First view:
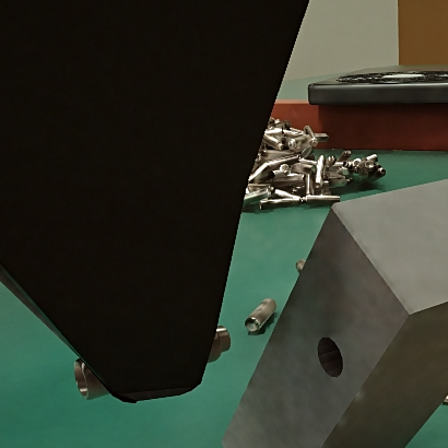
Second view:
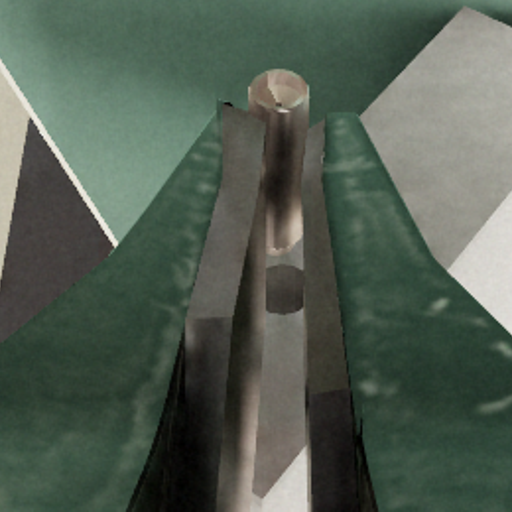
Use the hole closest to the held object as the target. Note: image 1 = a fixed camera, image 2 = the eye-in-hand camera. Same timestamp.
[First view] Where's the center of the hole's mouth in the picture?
(329, 357)
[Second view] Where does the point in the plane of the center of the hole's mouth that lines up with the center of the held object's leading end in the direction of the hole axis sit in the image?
(277, 359)
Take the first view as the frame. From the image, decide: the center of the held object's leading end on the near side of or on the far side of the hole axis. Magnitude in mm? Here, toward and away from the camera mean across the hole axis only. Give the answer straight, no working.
near side, 4.6 mm
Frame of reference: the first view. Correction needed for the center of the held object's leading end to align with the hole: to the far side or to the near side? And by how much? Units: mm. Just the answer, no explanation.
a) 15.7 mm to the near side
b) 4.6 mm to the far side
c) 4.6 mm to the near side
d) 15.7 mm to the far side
b
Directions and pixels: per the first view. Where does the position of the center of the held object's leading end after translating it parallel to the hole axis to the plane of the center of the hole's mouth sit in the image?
(329, 305)
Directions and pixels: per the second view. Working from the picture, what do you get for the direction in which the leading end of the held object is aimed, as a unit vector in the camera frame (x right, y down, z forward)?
[-0.01, 0.79, 0.61]
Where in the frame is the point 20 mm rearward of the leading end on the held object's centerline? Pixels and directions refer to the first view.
(88, 378)
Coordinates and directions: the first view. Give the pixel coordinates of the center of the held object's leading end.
(225, 337)
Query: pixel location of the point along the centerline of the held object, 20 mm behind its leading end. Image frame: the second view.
(278, 97)
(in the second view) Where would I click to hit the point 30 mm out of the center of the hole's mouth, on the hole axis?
(280, 93)
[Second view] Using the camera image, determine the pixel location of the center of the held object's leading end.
(276, 242)
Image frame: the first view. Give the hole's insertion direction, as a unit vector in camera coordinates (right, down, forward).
[0.79, -0.22, 0.57]
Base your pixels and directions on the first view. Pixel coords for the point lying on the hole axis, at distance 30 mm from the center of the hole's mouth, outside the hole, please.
(158, 418)
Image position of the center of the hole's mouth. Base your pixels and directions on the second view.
(282, 289)
